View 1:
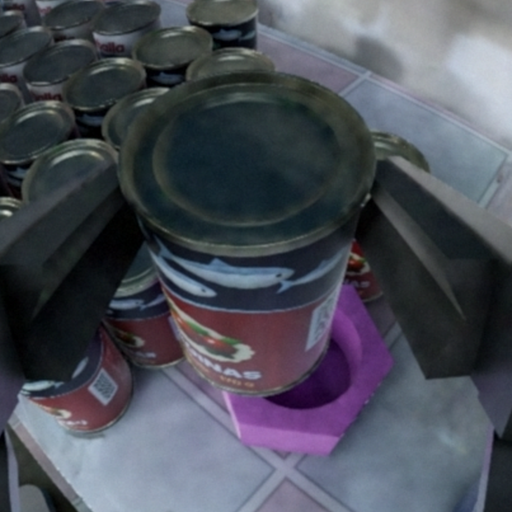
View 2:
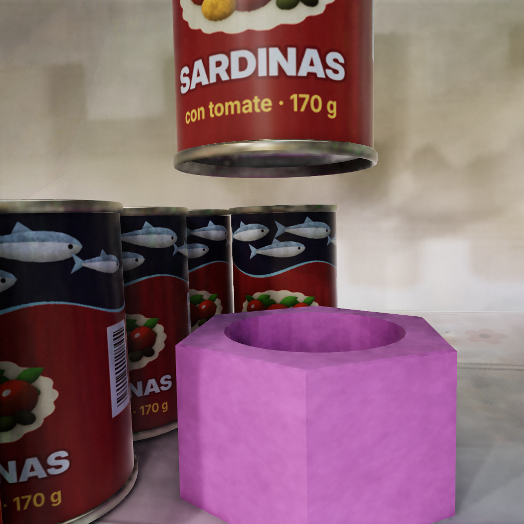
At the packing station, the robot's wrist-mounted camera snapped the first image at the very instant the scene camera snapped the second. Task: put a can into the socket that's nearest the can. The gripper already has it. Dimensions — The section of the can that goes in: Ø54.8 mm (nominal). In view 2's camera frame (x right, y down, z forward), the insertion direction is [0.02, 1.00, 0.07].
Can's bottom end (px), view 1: (254, 324)
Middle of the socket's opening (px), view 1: (300, 349)
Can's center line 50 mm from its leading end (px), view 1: (250, 244)
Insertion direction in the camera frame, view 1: [0.01, 0.56, 0.83]
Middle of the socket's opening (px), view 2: (312, 328)
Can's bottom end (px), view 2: (274, 168)
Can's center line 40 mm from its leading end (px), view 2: (272, 17)
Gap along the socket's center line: 49.1 mm
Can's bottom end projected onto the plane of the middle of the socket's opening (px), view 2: (277, 344)
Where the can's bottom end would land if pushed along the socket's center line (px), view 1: (256, 371)

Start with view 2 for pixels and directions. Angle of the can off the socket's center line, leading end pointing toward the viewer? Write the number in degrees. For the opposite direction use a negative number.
-1

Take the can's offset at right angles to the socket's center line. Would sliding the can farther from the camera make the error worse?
No

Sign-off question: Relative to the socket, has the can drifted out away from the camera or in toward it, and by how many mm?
In toward the camera, 20.4 mm

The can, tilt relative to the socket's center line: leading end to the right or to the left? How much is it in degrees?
0 deg
